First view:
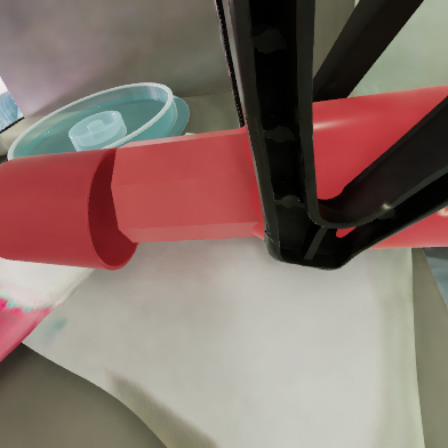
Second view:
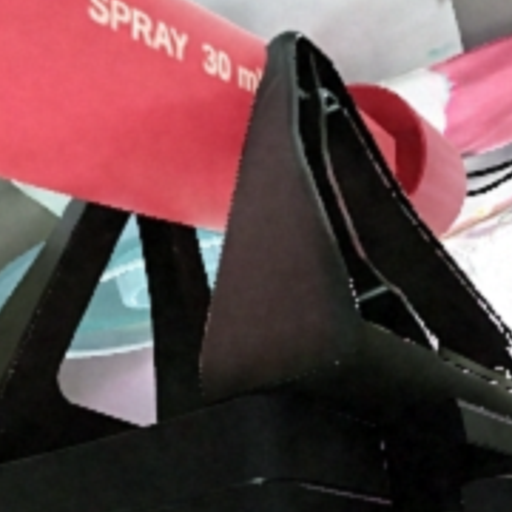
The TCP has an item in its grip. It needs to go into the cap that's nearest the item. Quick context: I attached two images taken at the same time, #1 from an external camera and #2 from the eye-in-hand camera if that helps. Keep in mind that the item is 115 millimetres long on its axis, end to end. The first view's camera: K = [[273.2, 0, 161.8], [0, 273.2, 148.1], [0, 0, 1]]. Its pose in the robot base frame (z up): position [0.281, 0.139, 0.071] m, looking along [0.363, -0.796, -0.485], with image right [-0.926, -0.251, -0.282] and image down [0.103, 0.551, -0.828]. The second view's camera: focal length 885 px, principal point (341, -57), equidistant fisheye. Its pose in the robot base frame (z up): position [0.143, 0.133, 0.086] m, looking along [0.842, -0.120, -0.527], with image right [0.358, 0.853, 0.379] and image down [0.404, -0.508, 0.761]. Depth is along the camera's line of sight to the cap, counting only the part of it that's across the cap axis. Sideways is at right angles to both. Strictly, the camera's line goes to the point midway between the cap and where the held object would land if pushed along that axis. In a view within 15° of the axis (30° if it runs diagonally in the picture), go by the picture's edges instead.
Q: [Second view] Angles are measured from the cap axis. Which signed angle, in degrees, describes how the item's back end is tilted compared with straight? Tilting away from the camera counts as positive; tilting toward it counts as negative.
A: +6°
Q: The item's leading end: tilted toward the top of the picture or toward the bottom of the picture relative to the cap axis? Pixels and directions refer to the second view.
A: up
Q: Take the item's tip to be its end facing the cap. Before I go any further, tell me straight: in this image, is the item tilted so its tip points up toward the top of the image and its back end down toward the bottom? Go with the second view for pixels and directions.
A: Yes
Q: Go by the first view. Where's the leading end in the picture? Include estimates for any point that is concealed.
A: (131, 190)
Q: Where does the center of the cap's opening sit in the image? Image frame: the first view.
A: (121, 206)
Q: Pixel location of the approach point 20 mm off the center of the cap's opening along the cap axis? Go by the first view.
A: (189, 205)
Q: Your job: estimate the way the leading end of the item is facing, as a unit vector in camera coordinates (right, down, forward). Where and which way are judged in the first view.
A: [-0.97, 0.11, 0.21]
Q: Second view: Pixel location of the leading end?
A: (341, 172)
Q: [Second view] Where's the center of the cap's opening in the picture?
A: (352, 156)
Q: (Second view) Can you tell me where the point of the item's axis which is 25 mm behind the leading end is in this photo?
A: (275, 149)
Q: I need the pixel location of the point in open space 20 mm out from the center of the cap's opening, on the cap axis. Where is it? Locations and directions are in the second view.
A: (315, 134)
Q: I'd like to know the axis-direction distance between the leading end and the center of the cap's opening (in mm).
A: 3.0
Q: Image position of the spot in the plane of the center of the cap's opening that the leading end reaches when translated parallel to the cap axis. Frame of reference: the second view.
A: (346, 175)
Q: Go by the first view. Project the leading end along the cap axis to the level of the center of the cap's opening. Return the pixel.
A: (121, 190)
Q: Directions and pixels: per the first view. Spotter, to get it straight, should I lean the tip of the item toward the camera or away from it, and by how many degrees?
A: Away from the camera, 7°
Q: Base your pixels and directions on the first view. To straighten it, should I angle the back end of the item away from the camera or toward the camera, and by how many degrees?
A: Toward the camera, 7 degrees
